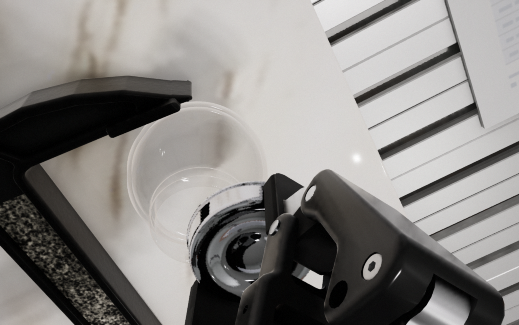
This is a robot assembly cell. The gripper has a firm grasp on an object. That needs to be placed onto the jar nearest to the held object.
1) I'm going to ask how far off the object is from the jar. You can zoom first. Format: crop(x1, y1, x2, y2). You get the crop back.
crop(80, 35, 370, 325)
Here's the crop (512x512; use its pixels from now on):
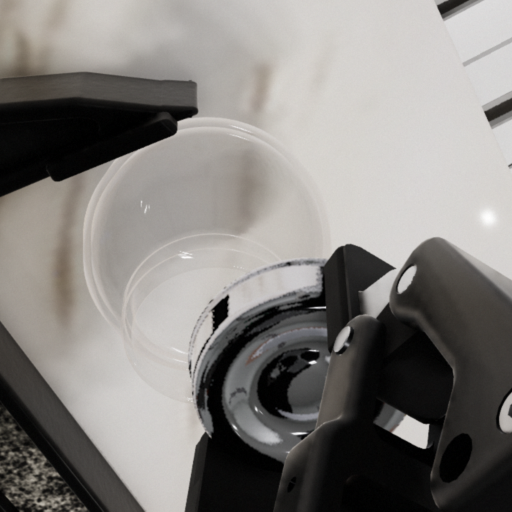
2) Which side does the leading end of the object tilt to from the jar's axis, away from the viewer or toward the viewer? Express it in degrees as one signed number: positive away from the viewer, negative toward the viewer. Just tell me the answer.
1
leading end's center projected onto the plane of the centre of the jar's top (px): (289, 291)
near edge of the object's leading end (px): (292, 257)
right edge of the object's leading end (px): (410, 338)
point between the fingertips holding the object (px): (306, 356)
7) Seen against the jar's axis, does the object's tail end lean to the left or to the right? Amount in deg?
1° right
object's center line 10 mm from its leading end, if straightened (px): (305, 379)
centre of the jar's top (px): (213, 337)
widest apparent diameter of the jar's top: 180 px
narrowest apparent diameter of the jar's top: 144 px
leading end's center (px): (300, 352)
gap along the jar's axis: 0.0260 m
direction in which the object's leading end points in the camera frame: [-0.14, -0.48, 0.87]
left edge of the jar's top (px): (122, 349)
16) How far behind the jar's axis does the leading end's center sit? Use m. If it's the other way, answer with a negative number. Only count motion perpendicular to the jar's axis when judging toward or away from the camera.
-0.0118
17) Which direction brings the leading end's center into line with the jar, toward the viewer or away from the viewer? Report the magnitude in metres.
0.0118 m away
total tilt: 1°
